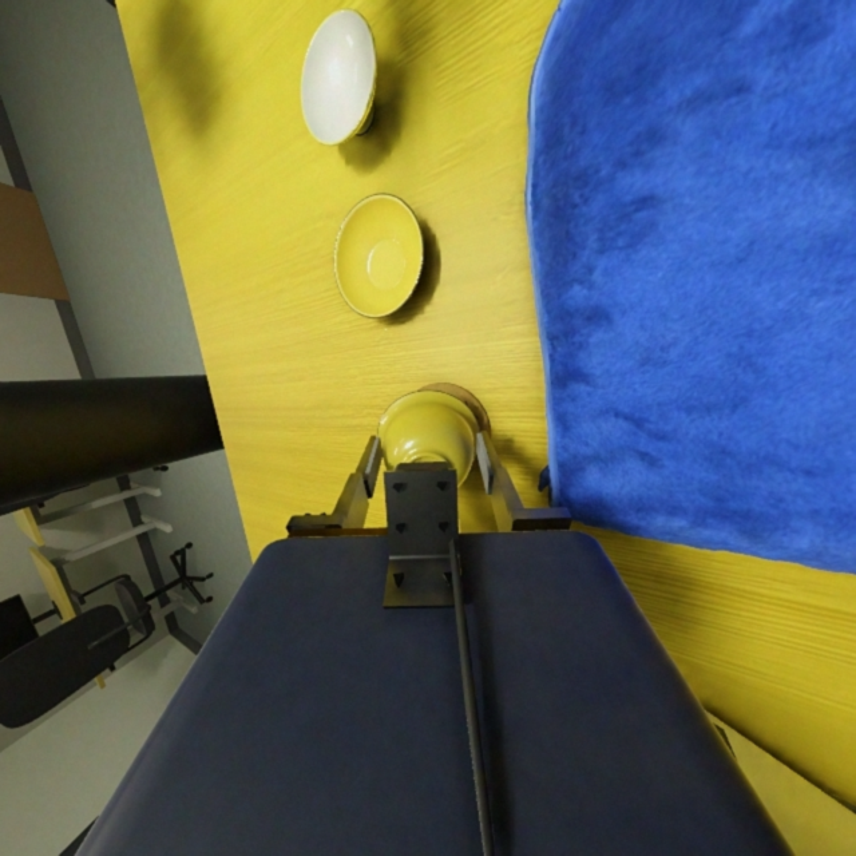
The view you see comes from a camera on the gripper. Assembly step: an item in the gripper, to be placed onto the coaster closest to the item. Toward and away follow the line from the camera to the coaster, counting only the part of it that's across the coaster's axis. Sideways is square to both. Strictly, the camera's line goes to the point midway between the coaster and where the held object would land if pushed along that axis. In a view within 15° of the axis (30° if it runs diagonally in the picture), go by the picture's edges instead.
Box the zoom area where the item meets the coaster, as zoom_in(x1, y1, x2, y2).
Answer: zoom_in(360, 310, 580, 530)
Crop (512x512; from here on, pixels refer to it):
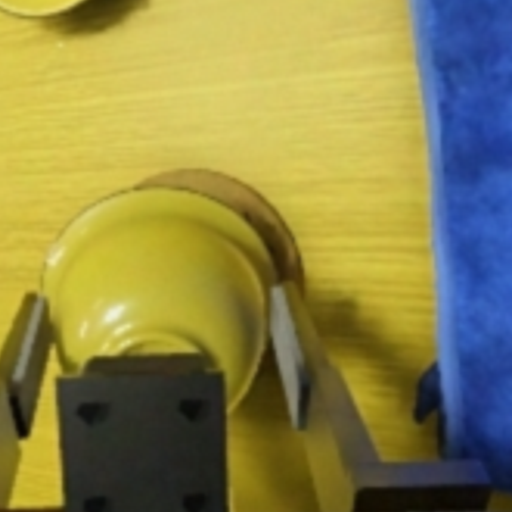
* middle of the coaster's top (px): (189, 284)
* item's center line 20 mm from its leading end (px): (159, 327)
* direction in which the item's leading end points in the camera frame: [0.02, -0.40, 0.92]
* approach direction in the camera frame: [0.44, -0.22, 0.87]
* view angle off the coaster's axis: 27 deg
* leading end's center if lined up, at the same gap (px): (161, 301)
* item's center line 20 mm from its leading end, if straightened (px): (135, 316)
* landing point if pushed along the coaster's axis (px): (188, 285)

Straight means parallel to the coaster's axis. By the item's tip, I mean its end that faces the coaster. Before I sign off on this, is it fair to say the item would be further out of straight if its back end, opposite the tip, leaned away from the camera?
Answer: No

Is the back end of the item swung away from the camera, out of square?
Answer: No
